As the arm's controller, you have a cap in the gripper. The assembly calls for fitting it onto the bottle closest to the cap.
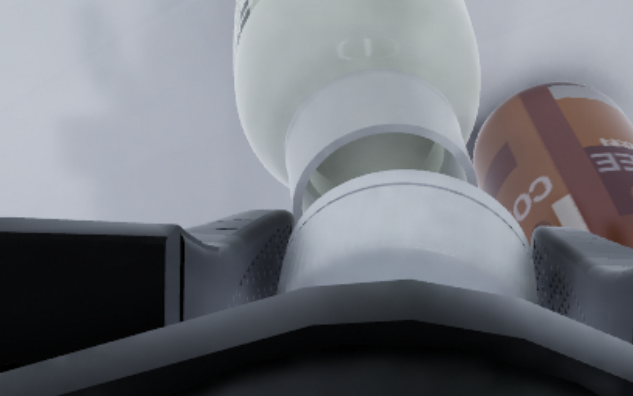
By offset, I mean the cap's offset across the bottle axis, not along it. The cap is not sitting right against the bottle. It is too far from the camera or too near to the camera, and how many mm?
Too near to the camera, by 3 mm.
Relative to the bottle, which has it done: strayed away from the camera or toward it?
toward
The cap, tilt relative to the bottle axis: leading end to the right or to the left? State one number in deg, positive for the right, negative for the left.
11
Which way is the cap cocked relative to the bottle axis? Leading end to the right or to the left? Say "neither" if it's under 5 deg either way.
Right
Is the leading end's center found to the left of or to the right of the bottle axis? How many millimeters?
1 mm right
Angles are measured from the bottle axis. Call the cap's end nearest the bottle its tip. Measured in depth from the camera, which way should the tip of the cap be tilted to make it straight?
Toward the camera
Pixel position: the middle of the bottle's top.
[386, 203]
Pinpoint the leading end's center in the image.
[408, 276]
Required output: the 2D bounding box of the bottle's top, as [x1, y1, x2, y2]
[291, 122, 478, 275]
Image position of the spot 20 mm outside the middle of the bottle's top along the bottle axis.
[404, 278]
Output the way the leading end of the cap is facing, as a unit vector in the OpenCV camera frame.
[0.06, -0.46, 0.89]
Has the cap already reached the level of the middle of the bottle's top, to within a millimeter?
No
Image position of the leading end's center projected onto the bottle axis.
[406, 290]
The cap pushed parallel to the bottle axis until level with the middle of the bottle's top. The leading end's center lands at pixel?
[387, 190]
